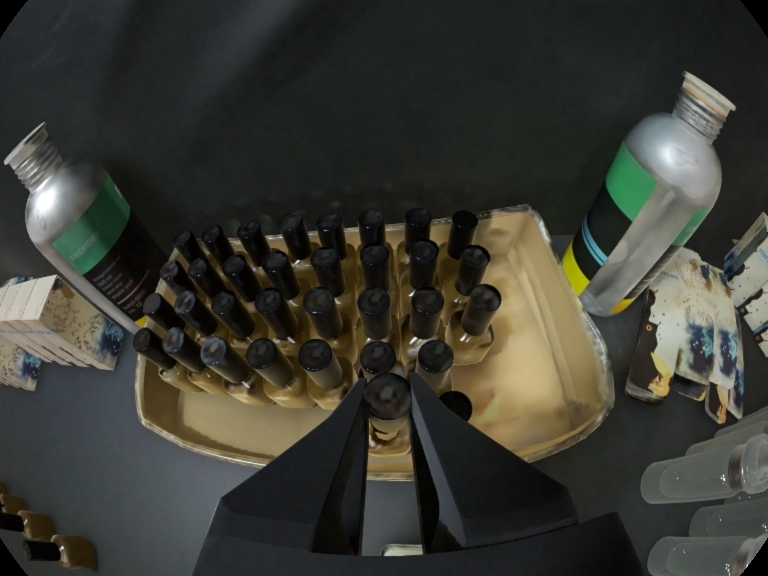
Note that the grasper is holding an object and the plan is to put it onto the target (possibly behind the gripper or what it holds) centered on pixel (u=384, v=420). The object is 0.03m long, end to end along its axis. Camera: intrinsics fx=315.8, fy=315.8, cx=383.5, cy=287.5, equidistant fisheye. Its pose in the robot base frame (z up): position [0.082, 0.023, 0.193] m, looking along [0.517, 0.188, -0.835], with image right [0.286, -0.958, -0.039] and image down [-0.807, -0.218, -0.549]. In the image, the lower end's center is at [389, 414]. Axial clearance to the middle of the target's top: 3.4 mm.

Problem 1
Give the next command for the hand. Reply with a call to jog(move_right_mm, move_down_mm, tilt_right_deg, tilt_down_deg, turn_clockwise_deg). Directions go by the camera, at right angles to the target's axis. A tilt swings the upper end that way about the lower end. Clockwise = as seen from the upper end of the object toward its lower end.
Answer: jog(-2.1, 2.0, -1, 1, 0)
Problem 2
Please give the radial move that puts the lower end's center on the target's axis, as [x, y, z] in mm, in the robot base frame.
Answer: [-2.6, 1.4, 0.0]
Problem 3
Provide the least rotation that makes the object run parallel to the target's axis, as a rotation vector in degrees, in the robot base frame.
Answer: [-1, -1, 0]
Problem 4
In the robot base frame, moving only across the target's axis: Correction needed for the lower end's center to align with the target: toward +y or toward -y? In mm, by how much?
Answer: +y, 1.4 mm
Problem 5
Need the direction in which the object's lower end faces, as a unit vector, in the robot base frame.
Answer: [-0.02, 0.01, -1.00]
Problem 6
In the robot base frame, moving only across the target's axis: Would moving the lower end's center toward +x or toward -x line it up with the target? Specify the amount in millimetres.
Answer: -x, 2.6 mm
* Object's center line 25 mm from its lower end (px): [388, 398]
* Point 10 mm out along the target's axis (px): [383, 416]
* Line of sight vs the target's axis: 10 degrees
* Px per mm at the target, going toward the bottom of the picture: 2.4
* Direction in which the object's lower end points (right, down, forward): [0.02, 0.56, 0.83]
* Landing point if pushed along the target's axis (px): [389, 415]
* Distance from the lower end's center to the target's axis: 2.9 mm
